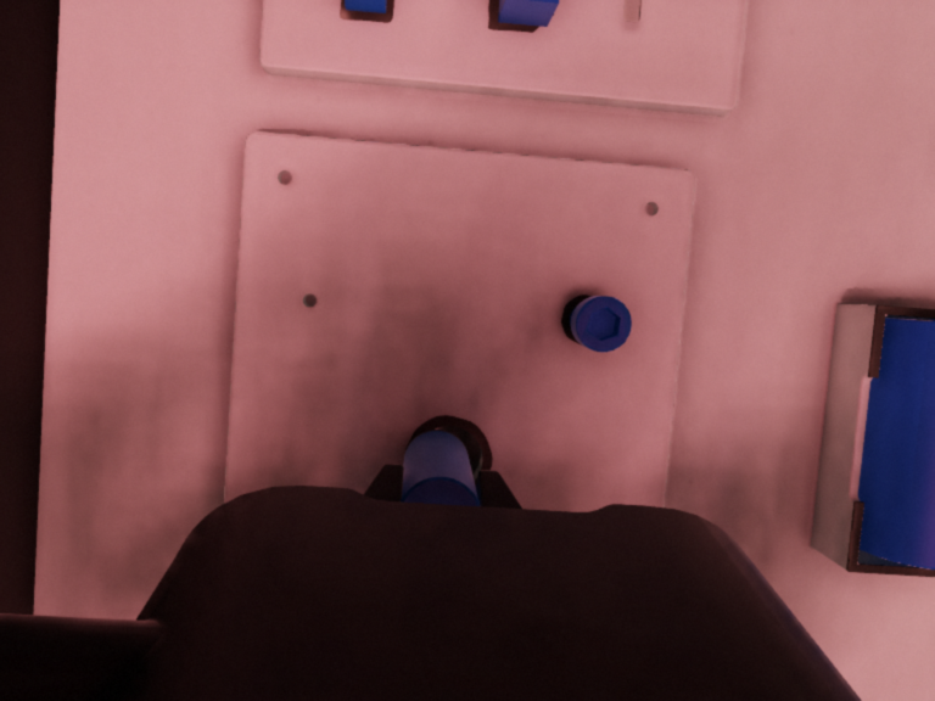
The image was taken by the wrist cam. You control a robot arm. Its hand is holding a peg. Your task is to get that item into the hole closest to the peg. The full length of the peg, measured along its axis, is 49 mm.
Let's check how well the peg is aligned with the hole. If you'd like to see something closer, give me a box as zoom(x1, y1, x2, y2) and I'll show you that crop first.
zoom(360, 370, 530, 540)
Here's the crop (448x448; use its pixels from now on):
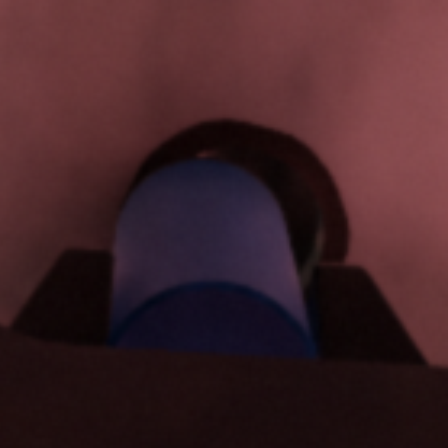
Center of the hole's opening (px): (233, 236)
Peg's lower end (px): (201, 238)
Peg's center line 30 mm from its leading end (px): (205, 320)
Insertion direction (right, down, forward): [-0.05, -0.07, 1.00]
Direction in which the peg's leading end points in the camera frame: [-0.05, -0.09, 1.00]

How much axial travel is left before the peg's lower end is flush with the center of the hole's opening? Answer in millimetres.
Hard to tell from nearly end-on: probably 0 to 9 mm. A look from the side would help.
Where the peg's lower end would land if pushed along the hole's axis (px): (200, 236)

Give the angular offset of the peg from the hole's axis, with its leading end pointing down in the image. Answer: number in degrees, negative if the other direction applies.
-1

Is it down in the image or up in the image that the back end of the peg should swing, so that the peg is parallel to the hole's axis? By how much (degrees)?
Up, 1 deg
